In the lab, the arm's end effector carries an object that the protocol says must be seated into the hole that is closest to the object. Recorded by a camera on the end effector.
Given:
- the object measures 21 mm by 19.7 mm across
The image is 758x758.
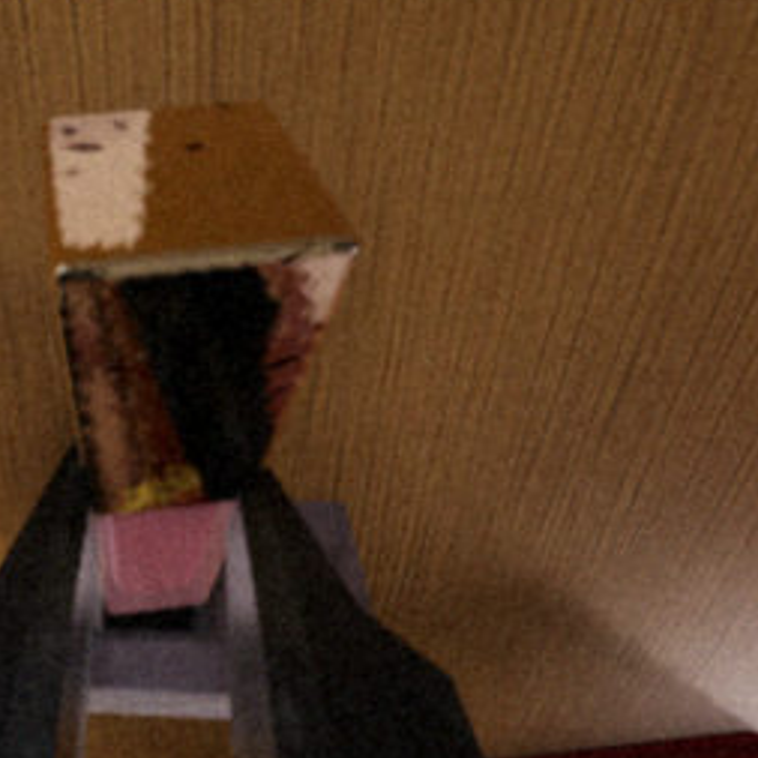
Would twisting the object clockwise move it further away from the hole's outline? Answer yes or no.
No

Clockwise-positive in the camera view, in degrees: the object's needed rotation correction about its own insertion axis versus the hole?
9°

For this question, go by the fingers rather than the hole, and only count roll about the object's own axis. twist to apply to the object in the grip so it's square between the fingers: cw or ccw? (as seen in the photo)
cw

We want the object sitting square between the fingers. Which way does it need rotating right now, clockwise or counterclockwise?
It needs rotating clockwise, by 10°.

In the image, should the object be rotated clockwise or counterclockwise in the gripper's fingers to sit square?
clockwise
